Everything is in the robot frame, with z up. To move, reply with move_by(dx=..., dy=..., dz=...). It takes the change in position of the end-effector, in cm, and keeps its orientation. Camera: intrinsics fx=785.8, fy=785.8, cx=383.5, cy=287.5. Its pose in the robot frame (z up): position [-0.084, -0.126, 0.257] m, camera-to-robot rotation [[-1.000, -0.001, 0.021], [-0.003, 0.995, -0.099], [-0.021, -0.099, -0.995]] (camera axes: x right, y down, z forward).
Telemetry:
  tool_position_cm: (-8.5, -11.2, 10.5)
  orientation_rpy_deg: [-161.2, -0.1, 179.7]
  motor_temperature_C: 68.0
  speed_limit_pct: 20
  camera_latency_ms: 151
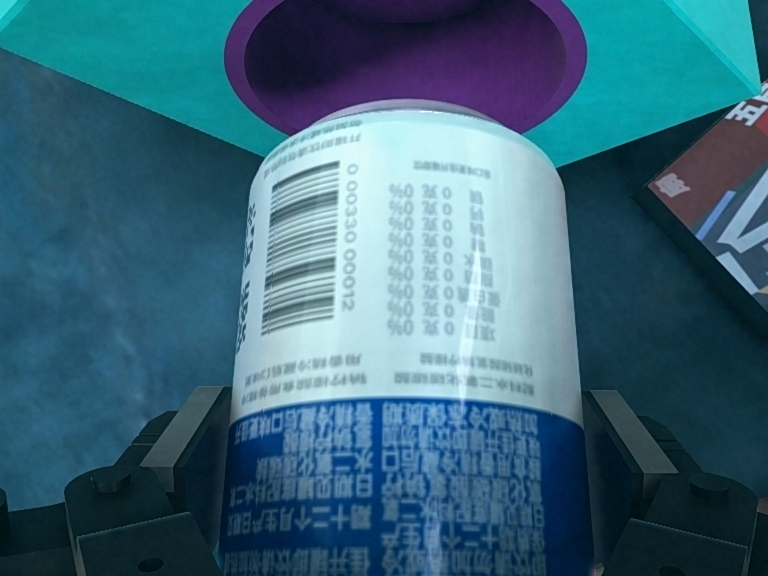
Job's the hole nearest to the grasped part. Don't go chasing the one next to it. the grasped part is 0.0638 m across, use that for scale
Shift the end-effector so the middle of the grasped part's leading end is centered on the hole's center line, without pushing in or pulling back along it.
move_by(dx=0.0, dy=0.0, dz=0.0)
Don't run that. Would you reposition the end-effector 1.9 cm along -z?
move_by(dx=0.0, dy=0.0, dz=-1.9)
